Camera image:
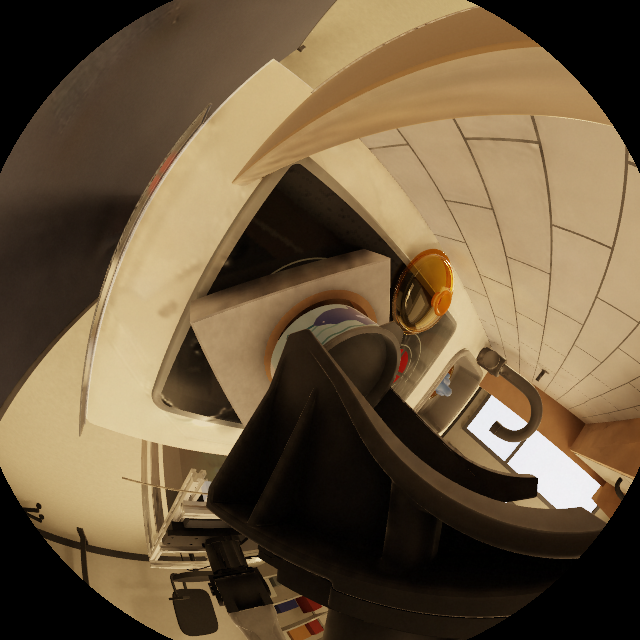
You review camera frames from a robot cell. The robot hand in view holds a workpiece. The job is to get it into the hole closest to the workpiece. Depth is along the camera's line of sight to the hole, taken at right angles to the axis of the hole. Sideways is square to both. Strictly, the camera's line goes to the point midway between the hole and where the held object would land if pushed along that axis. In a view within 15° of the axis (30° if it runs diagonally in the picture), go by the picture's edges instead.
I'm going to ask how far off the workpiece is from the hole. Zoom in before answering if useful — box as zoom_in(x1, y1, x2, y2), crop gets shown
zoom_in(180, 240, 430, 490)
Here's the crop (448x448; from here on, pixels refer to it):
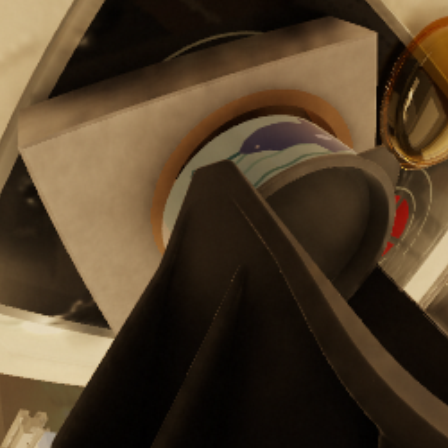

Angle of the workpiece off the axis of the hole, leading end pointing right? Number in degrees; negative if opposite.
-1.1

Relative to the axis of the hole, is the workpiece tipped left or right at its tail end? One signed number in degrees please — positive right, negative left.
1.1

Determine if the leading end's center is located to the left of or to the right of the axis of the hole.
Left

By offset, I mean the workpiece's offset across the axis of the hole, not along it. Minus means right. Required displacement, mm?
-3 mm

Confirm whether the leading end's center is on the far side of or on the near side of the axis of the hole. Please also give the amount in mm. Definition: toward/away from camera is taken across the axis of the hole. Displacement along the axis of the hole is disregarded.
Near side, 6 mm

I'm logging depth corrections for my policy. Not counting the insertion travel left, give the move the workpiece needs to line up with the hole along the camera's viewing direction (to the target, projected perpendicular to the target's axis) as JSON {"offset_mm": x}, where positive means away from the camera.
{"offset_mm": 6}
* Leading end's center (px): (258, 209)
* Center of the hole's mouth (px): (262, 198)
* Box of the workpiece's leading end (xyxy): [162, 114, 339, 286]
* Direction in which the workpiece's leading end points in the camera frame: [-0.47, -0.42, 0.78]
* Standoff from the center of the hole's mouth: 8 mm
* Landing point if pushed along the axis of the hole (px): (247, 195)
